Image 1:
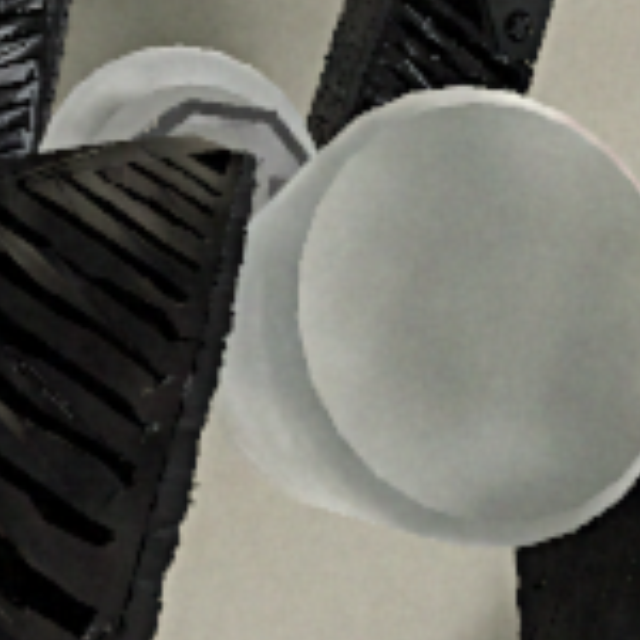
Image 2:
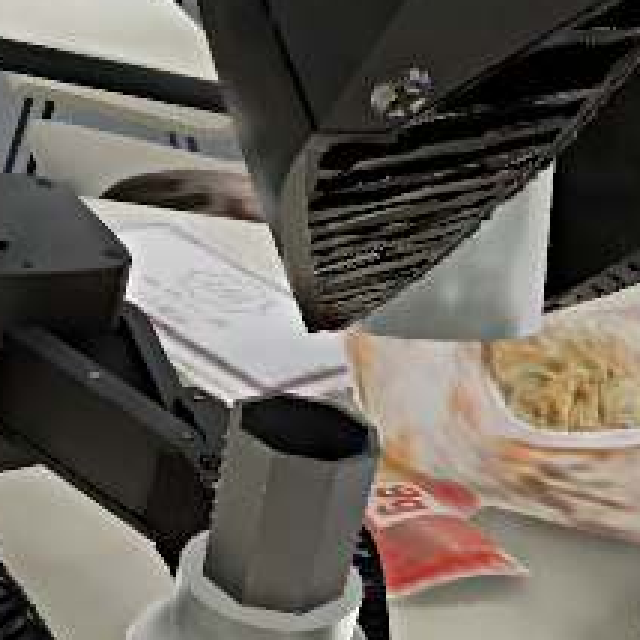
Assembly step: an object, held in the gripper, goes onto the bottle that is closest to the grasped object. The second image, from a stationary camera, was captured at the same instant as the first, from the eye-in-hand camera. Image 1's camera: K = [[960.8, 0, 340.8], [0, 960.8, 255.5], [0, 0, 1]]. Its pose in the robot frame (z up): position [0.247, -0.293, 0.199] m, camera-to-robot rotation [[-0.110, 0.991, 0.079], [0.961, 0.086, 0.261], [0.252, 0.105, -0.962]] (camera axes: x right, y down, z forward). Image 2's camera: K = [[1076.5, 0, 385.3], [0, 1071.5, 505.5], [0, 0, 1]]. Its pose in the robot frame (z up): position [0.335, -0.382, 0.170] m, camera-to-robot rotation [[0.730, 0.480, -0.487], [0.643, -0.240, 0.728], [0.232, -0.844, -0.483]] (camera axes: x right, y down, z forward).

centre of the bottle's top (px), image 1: (220, 208)
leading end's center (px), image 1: (358, 344)
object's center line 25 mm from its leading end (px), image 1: (491, 308)
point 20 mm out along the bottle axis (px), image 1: (255, 223)
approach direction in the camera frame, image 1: [-0.25, -0.11, 0.96]
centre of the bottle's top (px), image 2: (305, 427)
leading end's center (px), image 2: (436, 323)
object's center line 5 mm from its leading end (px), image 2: (438, 284)
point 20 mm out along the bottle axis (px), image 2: (336, 288)
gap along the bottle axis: 18 mm
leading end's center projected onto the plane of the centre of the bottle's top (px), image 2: (403, 443)
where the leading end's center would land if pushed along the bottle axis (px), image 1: (311, 310)
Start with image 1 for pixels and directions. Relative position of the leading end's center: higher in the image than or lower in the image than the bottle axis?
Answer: lower
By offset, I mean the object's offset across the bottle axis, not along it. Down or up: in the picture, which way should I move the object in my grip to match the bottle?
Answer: up
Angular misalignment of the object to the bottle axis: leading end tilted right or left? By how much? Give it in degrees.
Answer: left, 3°
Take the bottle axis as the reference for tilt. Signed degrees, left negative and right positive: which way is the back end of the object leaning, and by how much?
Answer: +3°
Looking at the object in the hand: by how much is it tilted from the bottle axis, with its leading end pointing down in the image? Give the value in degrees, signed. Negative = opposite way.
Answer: 16
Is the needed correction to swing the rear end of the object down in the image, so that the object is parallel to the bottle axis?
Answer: yes
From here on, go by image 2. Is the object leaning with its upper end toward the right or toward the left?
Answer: Its upper end is leaning toward the left.
